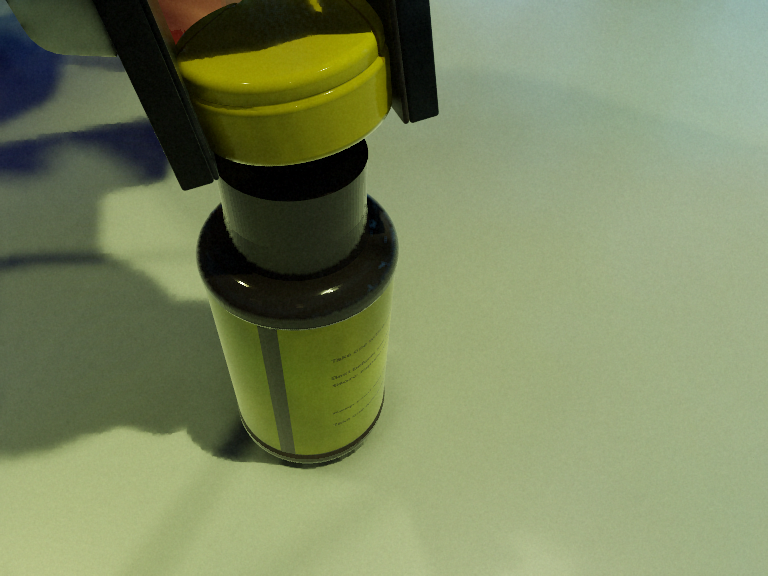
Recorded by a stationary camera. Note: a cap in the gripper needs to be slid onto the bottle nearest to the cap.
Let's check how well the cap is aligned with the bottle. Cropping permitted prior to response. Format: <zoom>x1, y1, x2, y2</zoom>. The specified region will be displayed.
<zoom>120, 0, 450, 330</zoom>
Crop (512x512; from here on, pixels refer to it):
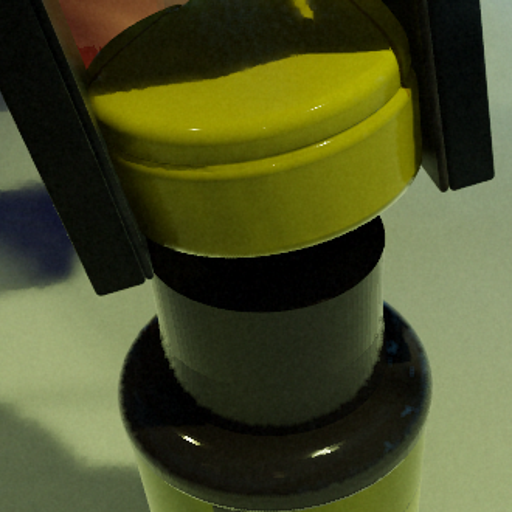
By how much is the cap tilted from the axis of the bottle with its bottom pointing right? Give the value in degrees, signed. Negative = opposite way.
8
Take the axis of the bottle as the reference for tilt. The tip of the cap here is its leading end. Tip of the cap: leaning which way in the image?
Right
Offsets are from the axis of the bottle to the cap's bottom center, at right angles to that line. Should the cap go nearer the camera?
Yes
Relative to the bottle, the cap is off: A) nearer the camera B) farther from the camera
B
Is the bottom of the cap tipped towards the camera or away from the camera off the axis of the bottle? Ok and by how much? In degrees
towards, 3°
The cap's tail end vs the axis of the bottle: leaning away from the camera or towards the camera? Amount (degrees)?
away, 3°
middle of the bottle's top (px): (265, 232)
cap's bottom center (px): (272, 165)
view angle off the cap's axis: 61°
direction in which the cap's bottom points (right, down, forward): [0.11, 0.66, 0.74]
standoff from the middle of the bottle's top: 8 mm
